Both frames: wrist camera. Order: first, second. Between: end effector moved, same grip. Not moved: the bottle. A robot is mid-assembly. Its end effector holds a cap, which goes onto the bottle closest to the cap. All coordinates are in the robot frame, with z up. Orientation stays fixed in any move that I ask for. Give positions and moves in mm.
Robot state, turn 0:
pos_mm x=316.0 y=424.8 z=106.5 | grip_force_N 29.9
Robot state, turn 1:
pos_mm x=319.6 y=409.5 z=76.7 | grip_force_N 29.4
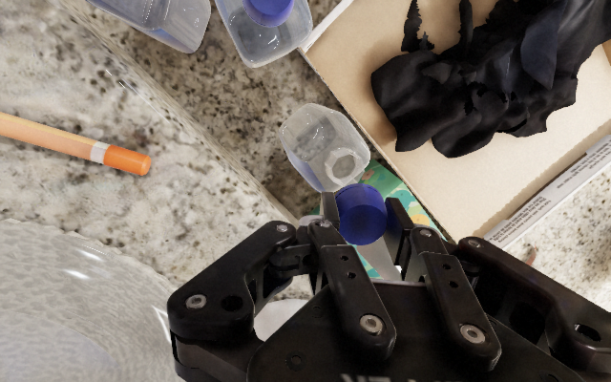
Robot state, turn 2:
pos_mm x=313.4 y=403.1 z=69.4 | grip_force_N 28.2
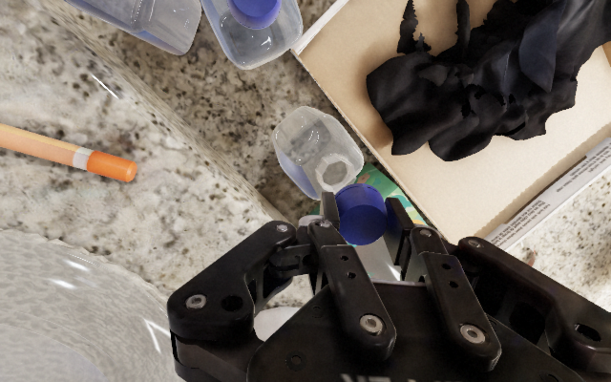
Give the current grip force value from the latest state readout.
28.2 N
